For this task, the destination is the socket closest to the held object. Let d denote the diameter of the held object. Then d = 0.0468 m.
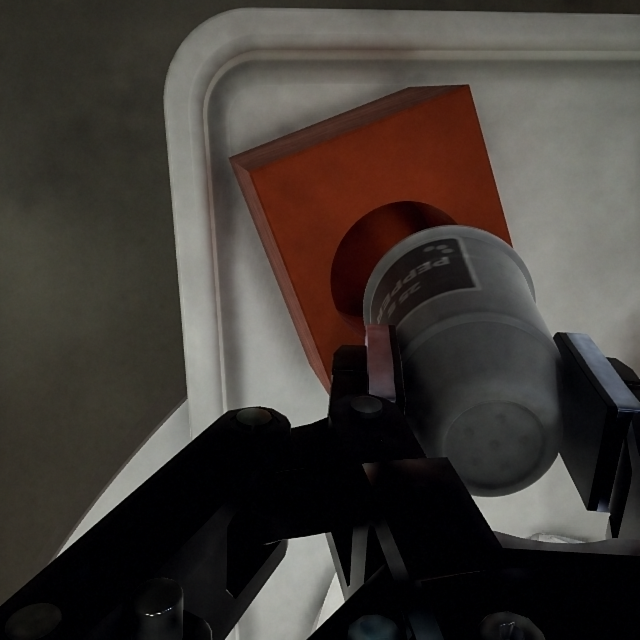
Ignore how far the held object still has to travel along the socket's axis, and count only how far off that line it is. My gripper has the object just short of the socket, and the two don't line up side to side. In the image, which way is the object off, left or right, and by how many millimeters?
Right, 1 mm
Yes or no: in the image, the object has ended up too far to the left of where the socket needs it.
No
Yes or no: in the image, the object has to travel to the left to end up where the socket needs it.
Yes
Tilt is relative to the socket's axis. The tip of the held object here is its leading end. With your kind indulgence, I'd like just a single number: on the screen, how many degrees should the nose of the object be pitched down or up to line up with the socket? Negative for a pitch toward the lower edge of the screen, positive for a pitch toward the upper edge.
-6°
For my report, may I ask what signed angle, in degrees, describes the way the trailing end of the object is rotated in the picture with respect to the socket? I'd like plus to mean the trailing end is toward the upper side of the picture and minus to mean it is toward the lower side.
-6°
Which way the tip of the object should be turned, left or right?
It should be turned to the left.
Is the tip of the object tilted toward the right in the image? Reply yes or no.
yes
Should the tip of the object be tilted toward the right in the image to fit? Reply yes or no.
no
